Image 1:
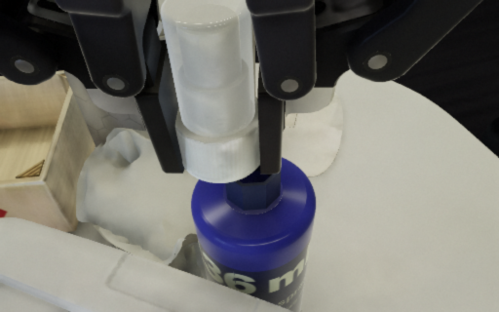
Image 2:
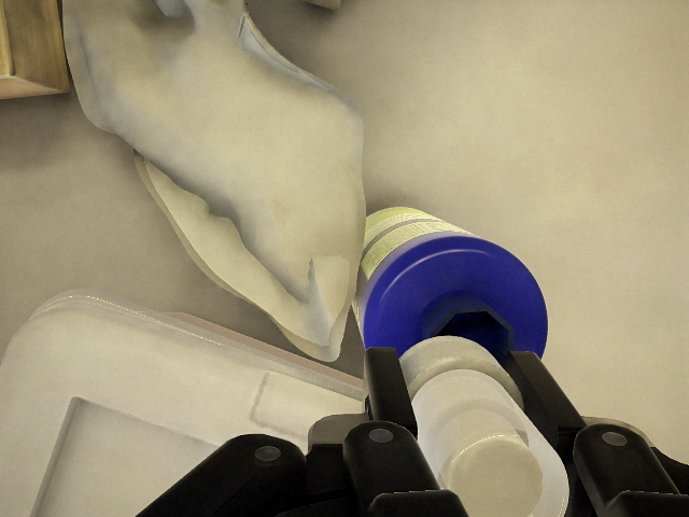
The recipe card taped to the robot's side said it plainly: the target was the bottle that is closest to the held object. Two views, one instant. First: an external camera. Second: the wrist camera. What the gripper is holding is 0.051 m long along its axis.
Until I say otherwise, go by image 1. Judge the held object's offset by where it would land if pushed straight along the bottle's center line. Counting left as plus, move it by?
-9.8 mm

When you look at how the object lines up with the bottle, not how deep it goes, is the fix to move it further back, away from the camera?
Yes

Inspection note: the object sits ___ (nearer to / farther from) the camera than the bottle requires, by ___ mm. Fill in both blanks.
Nearer to, 6.6 mm

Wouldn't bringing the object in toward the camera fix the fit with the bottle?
No
